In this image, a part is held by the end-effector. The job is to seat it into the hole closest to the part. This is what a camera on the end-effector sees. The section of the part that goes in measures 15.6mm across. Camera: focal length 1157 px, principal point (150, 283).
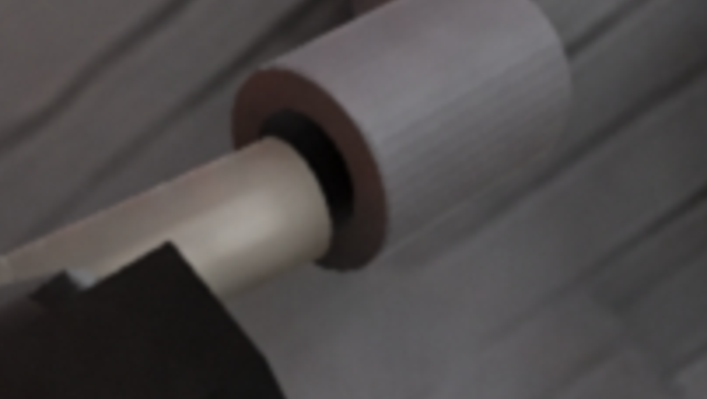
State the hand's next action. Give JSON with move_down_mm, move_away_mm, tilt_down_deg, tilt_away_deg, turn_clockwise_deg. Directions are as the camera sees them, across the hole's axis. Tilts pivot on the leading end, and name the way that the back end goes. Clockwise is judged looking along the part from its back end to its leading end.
{"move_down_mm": -2.0, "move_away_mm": -1.6, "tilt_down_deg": 5, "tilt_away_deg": -10, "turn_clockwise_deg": 0}
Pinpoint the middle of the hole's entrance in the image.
(304, 172)
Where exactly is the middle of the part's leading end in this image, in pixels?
(296, 196)
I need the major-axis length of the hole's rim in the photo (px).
137
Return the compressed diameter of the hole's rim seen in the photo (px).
78
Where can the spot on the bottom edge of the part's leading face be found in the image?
(324, 256)
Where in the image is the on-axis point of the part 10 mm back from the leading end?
(224, 230)
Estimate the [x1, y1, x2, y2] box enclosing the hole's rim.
[258, 108, 354, 234]
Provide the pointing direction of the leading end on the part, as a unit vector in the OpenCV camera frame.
[0.88, -0.41, 0.25]
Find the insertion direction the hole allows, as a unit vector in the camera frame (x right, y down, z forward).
[0.78, -0.45, 0.42]
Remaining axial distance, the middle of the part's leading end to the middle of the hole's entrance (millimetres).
1.7 mm
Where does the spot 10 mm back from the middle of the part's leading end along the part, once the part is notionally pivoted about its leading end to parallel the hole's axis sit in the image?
(233, 233)
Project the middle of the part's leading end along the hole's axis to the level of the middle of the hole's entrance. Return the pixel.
(306, 190)
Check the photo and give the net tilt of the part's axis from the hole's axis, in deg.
11
